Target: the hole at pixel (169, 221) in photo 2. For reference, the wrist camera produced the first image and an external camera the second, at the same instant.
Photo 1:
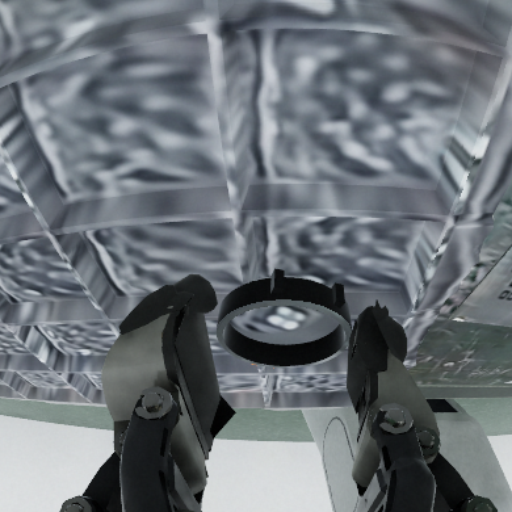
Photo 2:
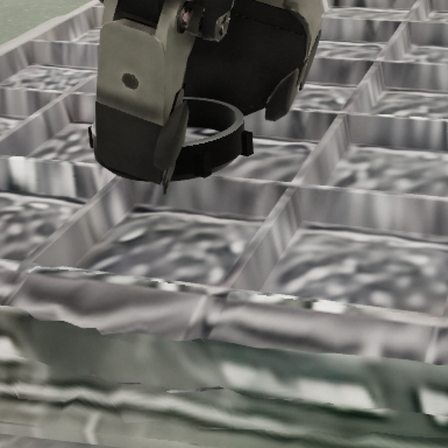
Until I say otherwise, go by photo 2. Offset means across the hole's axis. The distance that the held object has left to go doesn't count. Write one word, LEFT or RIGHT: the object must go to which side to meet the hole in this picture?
LEFT

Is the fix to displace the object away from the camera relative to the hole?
No

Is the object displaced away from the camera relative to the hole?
Yes

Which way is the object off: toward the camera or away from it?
Away from the camera, 21.4 mm.
